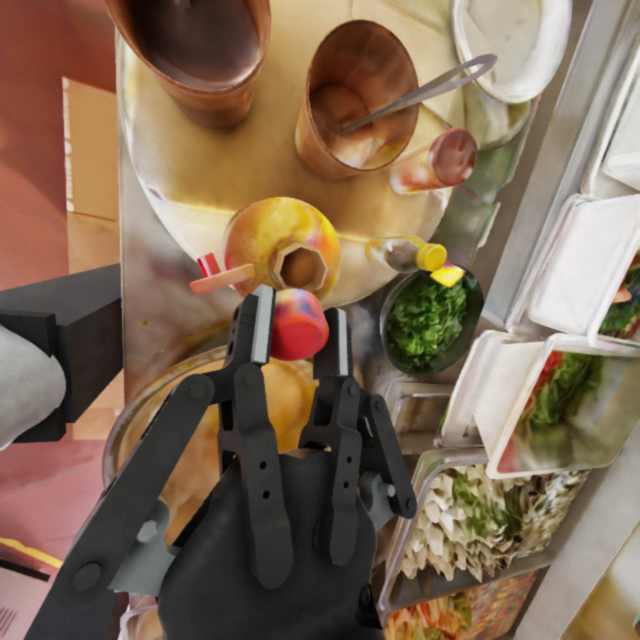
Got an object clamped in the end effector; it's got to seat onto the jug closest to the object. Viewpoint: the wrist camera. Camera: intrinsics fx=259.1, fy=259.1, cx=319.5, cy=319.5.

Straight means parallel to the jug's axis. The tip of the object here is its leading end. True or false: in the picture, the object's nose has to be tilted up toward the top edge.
False

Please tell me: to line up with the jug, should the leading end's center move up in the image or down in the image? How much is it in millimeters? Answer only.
21.6 mm up
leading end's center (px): (289, 312)
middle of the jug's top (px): (303, 271)
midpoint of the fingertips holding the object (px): (297, 314)
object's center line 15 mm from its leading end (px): (294, 332)
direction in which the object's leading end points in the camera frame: [-0.24, -0.69, 0.68]
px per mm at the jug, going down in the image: 1.7
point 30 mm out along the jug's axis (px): (317, 279)

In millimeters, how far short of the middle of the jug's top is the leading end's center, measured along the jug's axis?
Can't tell exactly from nearly end-on: probably 1 to 17 mm. A look from the side would help.
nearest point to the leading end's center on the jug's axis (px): (306, 273)
